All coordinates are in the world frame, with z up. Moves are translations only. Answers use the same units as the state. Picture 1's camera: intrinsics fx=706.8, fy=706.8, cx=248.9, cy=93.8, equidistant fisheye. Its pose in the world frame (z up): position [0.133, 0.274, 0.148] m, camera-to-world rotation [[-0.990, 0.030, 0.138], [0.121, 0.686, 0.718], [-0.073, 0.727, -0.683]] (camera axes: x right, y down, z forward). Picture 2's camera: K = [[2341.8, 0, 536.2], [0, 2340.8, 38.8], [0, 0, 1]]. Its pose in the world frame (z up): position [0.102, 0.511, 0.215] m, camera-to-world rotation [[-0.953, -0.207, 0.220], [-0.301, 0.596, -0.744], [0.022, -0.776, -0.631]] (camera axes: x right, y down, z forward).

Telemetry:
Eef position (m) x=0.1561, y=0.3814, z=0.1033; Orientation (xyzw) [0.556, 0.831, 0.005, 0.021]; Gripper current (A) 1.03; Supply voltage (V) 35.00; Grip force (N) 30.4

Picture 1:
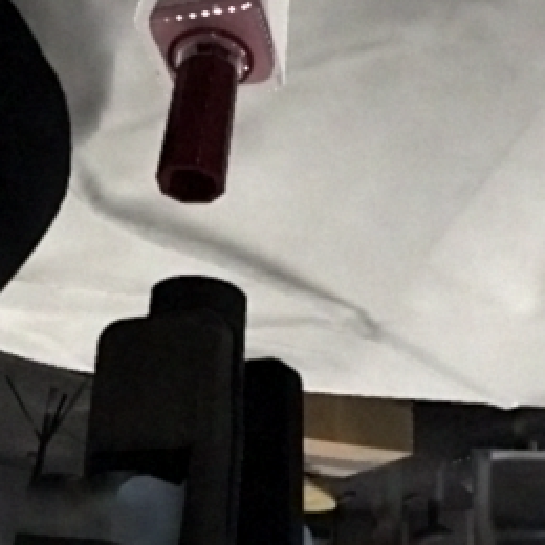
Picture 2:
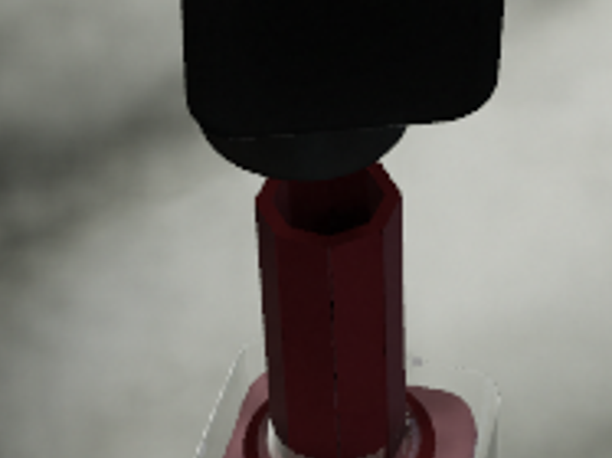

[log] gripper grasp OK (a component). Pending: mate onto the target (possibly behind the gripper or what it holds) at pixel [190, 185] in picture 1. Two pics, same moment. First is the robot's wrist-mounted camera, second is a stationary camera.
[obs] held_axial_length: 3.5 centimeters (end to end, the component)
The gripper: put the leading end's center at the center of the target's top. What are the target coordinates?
x=0.1582, y=0.3727, z=0.0857
